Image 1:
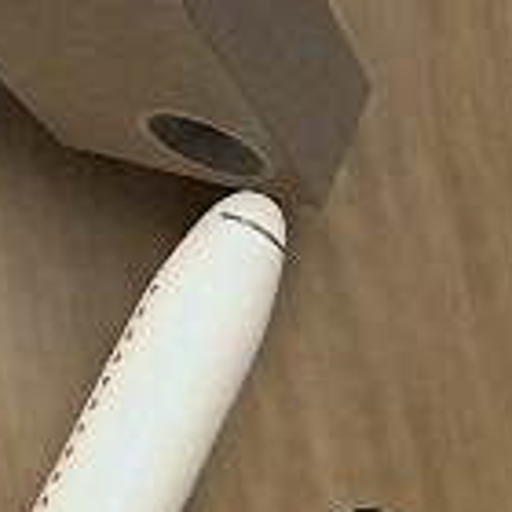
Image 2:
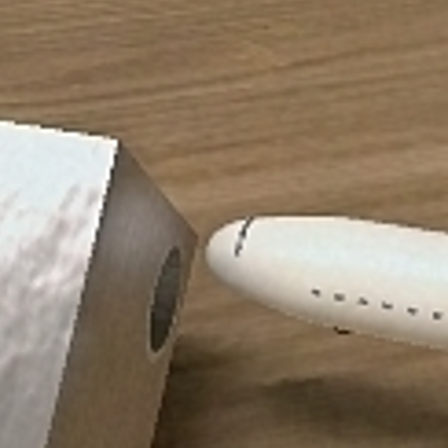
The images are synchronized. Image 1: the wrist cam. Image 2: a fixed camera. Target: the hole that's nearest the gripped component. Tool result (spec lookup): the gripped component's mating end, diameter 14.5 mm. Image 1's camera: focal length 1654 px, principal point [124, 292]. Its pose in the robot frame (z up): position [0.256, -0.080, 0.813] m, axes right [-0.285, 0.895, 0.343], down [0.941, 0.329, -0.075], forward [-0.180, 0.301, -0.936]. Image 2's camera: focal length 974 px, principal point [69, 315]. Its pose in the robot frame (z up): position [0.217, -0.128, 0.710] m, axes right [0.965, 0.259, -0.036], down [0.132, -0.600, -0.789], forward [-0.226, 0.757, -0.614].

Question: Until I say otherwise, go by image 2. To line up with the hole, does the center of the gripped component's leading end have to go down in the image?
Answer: Yes
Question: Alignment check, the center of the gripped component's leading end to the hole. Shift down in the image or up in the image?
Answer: Down
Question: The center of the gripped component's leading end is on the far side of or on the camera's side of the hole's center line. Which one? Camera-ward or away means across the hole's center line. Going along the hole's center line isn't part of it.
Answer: Far side
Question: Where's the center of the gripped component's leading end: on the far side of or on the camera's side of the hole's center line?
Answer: Far side
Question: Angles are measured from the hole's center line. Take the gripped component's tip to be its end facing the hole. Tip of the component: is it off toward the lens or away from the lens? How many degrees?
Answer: Away from the lens, 5.5°
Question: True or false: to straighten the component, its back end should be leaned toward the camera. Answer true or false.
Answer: false
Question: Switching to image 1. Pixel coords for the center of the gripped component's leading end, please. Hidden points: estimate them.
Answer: [263, 195]
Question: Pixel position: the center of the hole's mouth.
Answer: [205, 146]
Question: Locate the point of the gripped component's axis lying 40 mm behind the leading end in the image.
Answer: [124, 481]
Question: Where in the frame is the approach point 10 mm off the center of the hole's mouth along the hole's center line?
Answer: [175, 216]
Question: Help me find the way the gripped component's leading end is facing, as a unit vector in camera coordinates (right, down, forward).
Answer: [0.43, -0.85, 0.29]
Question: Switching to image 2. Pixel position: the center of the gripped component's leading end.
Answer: [205, 248]
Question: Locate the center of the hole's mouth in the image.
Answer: [166, 299]
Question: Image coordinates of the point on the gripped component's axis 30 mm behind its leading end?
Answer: [412, 286]
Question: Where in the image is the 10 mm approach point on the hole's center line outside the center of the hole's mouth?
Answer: [232, 313]
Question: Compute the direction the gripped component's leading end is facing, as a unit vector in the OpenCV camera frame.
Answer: [-0.89, -0.20, 0.40]
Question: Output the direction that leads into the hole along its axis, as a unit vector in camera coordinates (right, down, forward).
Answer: [-0.93, -0.20, 0.31]
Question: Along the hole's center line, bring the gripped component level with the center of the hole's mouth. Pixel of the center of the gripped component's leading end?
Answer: [183, 244]
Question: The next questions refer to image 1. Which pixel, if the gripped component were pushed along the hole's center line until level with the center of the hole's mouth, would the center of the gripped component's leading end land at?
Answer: [274, 170]
